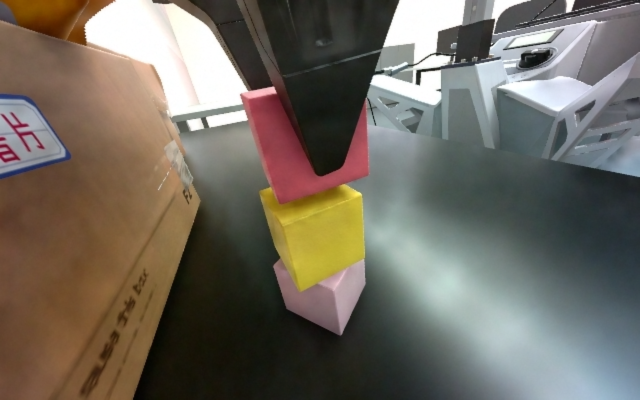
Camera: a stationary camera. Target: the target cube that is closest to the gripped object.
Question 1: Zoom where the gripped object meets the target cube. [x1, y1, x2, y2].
[200, 70, 410, 280]
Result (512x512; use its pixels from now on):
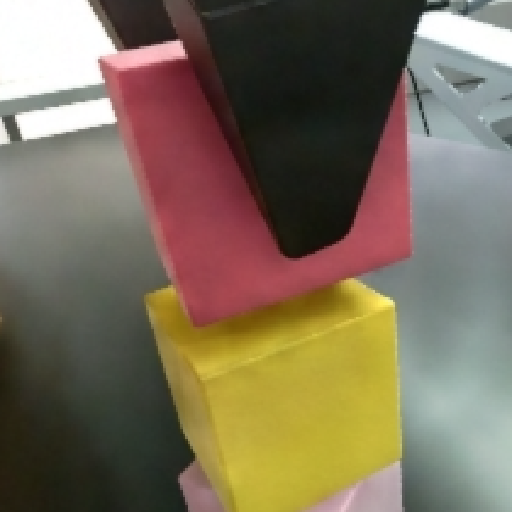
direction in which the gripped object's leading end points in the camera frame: [0.15, 0.84, 0.53]
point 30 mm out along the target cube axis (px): [226, 122]

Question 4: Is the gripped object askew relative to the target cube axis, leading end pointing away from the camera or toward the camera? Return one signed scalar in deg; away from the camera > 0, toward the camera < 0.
3

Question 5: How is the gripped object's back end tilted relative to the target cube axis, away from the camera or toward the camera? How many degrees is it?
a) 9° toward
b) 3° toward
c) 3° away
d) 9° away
b
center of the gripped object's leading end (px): [271, 255]
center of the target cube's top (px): [258, 297]
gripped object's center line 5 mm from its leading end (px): [266, 229]
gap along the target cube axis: 6.3 mm
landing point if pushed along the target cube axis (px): [277, 287]

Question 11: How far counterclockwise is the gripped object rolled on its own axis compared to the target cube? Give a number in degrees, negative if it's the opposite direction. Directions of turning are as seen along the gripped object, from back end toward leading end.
-7

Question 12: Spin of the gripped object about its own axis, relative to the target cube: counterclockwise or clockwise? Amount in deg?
clockwise, 7°

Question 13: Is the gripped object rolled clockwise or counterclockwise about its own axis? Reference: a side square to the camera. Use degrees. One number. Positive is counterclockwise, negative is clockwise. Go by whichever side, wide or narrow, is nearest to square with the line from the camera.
15

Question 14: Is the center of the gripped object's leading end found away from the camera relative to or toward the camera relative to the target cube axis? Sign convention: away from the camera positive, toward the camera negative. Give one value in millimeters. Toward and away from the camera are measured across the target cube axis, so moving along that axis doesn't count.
2.6

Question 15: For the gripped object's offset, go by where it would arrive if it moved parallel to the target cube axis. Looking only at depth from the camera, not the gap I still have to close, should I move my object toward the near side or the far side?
Toward the near side.
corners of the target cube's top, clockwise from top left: [140, 294], [298, 243], [398, 300], [197, 378]
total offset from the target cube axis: 4.5 mm
